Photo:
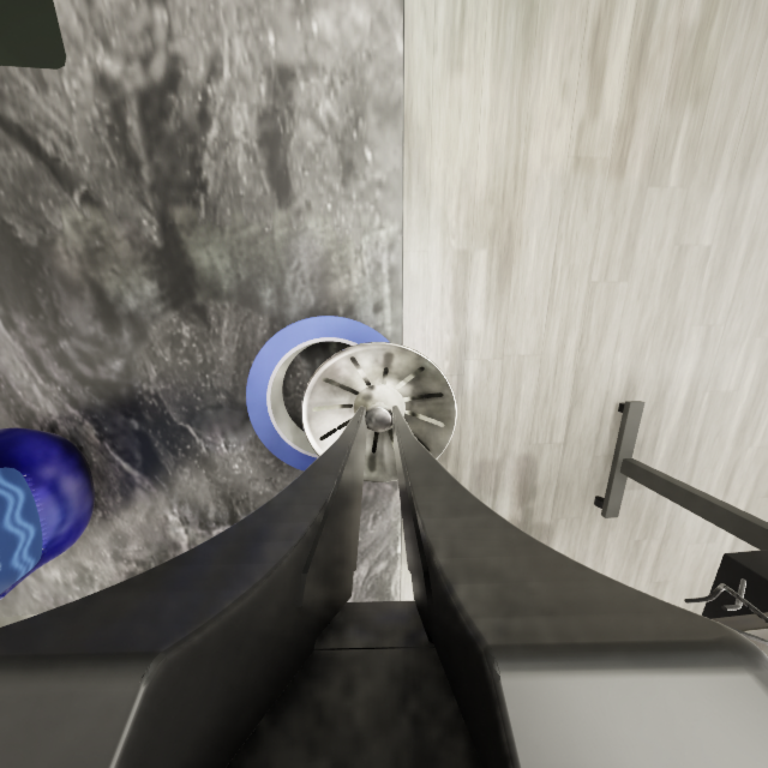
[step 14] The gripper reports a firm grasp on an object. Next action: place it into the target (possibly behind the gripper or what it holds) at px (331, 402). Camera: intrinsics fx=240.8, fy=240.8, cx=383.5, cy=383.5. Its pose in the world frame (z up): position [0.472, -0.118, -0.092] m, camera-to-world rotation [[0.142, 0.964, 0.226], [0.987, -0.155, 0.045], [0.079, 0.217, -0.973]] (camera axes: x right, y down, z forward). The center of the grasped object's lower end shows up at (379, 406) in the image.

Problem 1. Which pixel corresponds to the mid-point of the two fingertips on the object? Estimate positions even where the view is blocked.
(377, 410)

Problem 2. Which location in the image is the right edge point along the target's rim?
(390, 409)

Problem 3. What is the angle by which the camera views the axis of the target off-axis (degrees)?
18°

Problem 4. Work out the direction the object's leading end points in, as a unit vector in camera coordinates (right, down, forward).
[0.00, -0.35, 0.94]

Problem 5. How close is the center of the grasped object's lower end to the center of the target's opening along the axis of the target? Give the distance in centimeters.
1.4 cm

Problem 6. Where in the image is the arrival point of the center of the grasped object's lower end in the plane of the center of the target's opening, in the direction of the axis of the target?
(378, 400)

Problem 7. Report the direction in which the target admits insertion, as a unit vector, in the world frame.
[0.00, 0.00, -1.00]

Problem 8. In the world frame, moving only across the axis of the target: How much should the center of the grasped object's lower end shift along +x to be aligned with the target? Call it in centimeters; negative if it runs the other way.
-0.4

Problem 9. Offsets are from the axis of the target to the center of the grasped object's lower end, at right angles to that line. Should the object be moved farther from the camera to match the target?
Yes

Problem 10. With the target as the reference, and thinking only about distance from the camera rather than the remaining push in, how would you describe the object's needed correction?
Further from the camera

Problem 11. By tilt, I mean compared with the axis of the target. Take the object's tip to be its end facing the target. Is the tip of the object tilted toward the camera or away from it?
toward

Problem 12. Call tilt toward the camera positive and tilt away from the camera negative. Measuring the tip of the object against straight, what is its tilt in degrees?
+8°

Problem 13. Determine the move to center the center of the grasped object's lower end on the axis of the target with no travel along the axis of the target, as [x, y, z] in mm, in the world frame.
[-3.6, -29.6, 0.0]

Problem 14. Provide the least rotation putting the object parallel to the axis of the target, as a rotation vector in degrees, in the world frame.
[-5, -7, 0]
